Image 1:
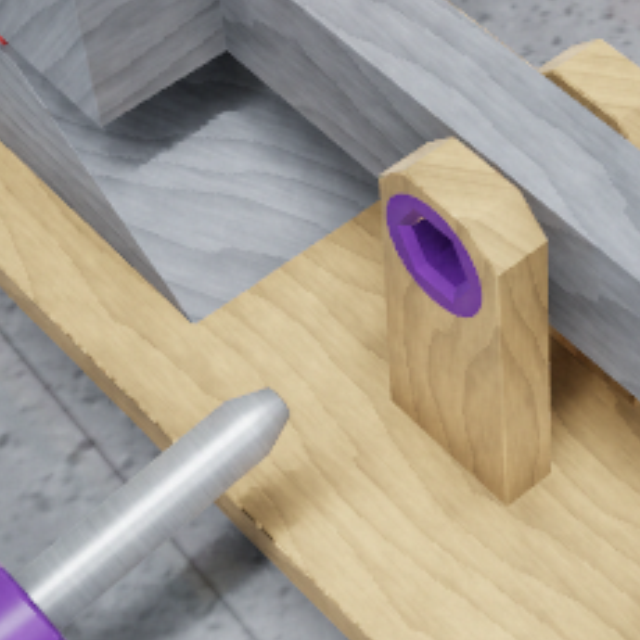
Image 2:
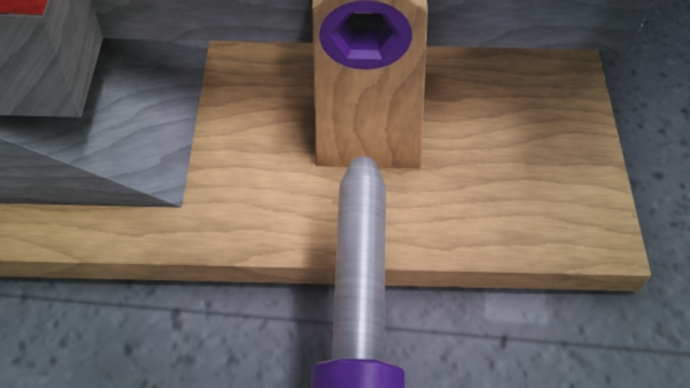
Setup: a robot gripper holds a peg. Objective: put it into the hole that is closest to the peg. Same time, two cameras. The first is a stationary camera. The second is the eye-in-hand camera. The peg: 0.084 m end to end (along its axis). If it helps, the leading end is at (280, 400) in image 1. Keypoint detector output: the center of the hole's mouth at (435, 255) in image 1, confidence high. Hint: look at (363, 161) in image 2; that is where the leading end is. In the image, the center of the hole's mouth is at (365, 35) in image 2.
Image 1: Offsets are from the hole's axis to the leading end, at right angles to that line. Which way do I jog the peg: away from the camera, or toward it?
toward

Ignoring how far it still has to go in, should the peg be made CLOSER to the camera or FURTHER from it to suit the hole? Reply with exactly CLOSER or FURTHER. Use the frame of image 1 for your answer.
CLOSER

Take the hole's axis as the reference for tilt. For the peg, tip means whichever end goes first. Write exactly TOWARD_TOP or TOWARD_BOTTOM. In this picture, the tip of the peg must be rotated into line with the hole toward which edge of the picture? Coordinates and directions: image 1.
TOWARD_BOTTOM

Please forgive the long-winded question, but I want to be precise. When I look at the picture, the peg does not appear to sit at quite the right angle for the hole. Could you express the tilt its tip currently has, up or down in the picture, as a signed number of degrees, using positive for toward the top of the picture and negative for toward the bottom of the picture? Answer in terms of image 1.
+4.6°

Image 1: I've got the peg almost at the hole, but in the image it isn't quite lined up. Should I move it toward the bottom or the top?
top

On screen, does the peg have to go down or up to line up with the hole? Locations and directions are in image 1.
Up

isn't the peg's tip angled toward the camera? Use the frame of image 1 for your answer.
yes
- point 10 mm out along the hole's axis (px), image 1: (370, 300)
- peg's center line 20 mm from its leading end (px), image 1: (146, 511)
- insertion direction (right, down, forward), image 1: [0.74, -0.56, 0.37]
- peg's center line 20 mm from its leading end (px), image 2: (360, 270)
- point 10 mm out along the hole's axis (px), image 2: (365, 75)
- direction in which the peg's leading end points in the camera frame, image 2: [0.04, -0.90, 0.43]
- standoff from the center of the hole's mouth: 24 mm
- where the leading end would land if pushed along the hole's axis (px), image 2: (364, 61)
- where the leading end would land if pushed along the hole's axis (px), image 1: (435, 289)
